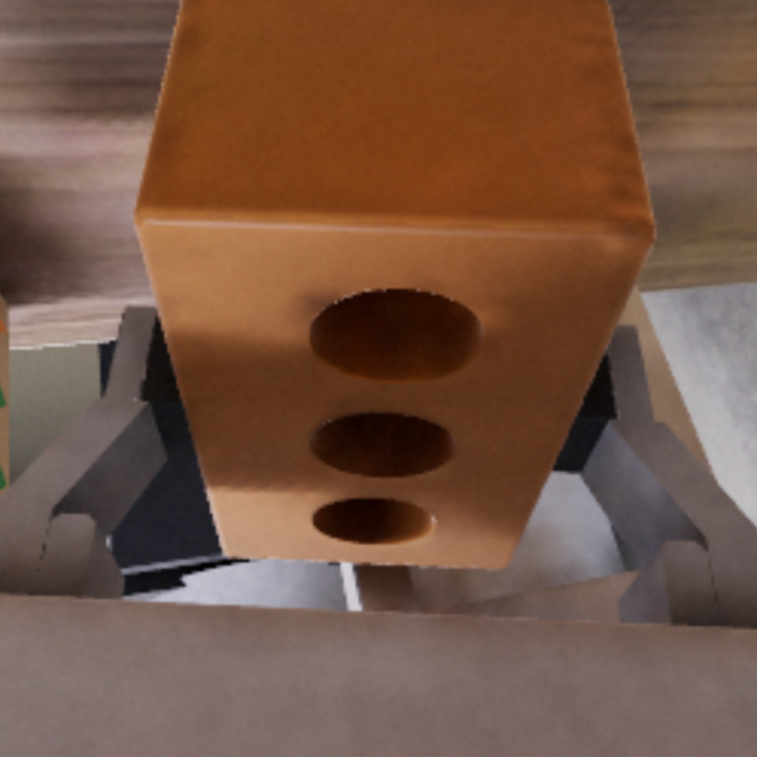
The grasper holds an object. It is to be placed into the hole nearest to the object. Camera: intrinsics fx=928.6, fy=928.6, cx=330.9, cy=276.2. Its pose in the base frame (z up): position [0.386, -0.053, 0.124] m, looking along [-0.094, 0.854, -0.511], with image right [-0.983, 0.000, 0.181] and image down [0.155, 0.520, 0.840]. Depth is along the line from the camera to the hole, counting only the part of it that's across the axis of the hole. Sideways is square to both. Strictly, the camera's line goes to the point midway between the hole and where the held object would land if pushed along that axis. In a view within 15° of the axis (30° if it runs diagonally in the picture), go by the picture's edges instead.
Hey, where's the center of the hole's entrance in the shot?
(525, 486)
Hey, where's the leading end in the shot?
(367, 469)
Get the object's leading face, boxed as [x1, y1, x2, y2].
[222, 379, 508, 572]
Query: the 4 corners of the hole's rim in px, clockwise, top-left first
(375, 418), (619, 376), (688, 560), (418, 612)
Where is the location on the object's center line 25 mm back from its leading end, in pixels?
(371, 408)
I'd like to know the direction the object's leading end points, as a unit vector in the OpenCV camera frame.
[0.00, 0.59, 0.81]
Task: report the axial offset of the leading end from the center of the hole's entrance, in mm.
14
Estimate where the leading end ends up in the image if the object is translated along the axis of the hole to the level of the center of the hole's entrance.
(365, 491)
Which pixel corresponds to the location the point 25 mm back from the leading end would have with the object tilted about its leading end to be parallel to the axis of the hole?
(371, 420)
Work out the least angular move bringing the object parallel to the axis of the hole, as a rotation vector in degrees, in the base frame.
[-5, 0, 1]
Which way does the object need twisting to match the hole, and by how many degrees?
Counterclockwise, 13°
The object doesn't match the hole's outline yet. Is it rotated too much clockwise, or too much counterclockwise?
It's rotated too much clockwise.
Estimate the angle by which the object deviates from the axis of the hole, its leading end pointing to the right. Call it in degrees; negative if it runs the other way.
2
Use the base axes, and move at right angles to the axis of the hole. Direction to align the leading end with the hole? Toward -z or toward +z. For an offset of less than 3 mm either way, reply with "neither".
+z
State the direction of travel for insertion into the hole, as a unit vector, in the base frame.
[0.00, 1.00, 0.00]
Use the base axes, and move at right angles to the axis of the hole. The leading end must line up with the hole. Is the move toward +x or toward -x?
-x
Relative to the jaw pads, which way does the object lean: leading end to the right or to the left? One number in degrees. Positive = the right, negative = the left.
0
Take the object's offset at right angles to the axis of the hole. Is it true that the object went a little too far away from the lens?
No
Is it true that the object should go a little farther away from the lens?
Yes
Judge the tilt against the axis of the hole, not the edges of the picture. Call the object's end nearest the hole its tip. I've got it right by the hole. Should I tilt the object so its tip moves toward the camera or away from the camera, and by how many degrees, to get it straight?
Tip away from the camera, 5°
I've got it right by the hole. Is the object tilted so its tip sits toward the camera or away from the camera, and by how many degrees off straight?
Tip toward the camera, 5°
